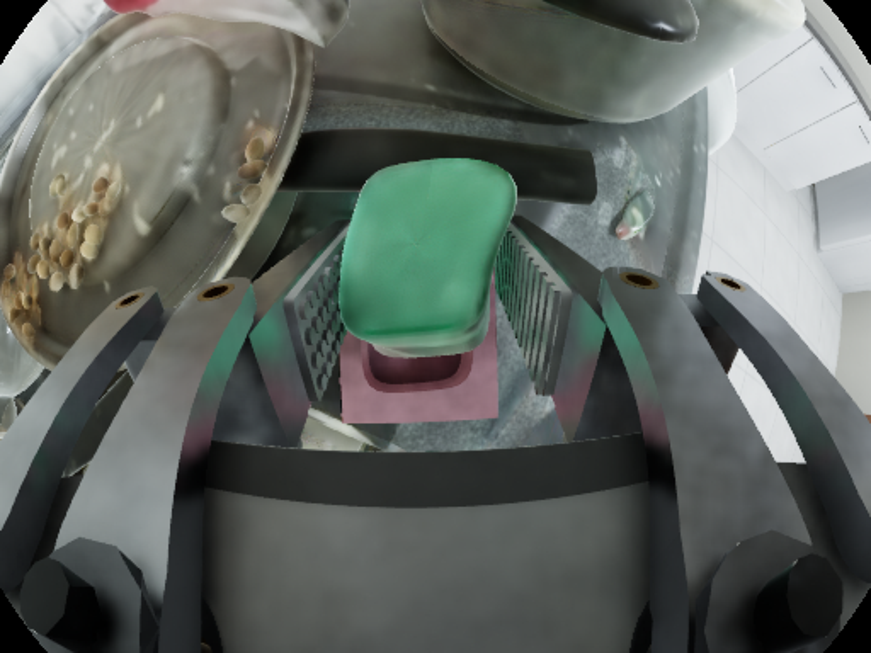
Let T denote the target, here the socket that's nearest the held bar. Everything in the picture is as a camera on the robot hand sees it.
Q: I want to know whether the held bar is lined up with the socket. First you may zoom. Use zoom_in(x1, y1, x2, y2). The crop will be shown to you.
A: zoom_in(250, 90, 600, 440)
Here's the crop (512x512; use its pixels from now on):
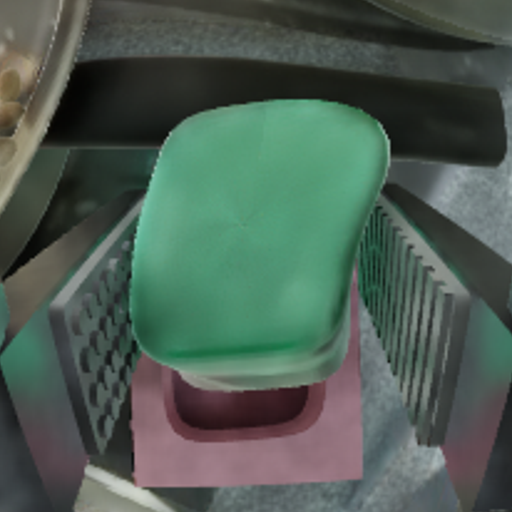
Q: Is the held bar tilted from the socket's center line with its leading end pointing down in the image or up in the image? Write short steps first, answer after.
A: Leading end at (261, 286)
30 mm back along its center line: (259, 247)
If it were straight, that would be at (275, 259)
The difference has a component of 12.0 px up in the image
At about 5.75 px/mm, that's 12.0 / 5.75 = 2.1 mm
Its rear end leans asin(2.1 / 30) = 4° that way, so its leading end points down in the image
=> Down
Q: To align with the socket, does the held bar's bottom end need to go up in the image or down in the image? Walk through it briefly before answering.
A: Leading end at (261, 286), socket at (245, 345)
Gap along the axis ≈ 19.7 mm
Pushed straight in, it lands at (255, 298)
Its miss has a component of 47.3 px up in the image
Scale that way ≈ 3.78 px/mm
Offset = 47.3 / 3.78 = 12.5 mm
=> Down
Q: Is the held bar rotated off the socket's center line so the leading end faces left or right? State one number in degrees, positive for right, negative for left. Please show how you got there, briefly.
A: Leading end at (261, 286)
30 mm back along its center line: (259, 247)
If it were straight, that would be at (275, 259)
The difference has a component of 15.9 px left
At about 5.9 px/mm, that's 15.9 / 5.9 = 2.7 mm
Its rear end leans asin(2.7 / 30) = 5° that way, so its leading end points right
=> 5
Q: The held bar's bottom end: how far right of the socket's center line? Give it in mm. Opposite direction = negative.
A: 2.6
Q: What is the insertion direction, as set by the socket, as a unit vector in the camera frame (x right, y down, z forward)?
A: [-0.10, 0.04, 0.99]
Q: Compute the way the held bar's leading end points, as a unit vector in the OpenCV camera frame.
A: [-0.01, 0.11, 0.99]
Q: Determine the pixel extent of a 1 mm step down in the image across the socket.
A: 3.8
